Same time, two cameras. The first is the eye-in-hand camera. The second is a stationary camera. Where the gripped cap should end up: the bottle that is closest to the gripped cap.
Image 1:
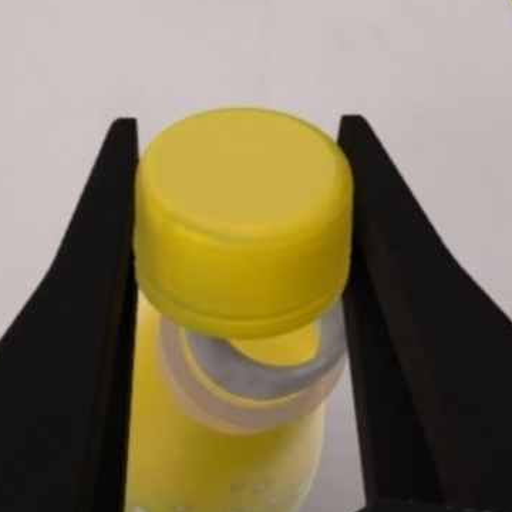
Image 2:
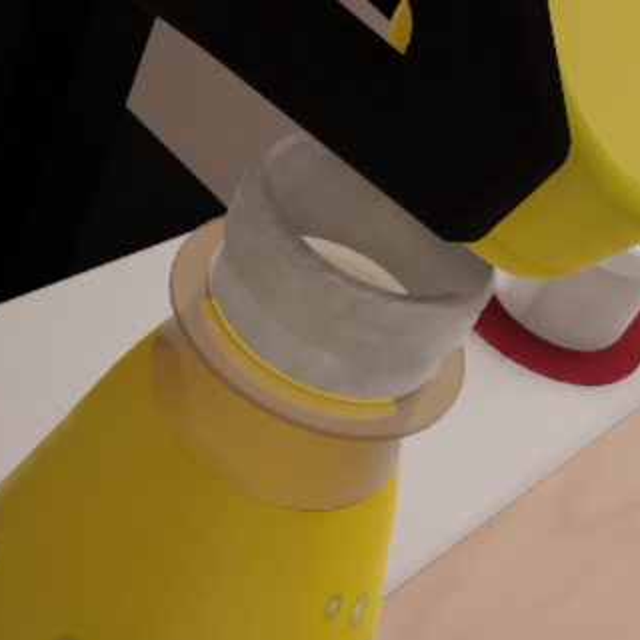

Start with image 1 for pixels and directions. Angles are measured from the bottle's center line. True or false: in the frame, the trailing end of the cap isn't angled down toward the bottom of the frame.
True
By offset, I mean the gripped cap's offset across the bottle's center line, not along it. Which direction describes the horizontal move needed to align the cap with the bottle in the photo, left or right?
Right
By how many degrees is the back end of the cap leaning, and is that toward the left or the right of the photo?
9°, toward the left.
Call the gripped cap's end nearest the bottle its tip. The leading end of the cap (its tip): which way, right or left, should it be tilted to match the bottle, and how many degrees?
Left, 9°
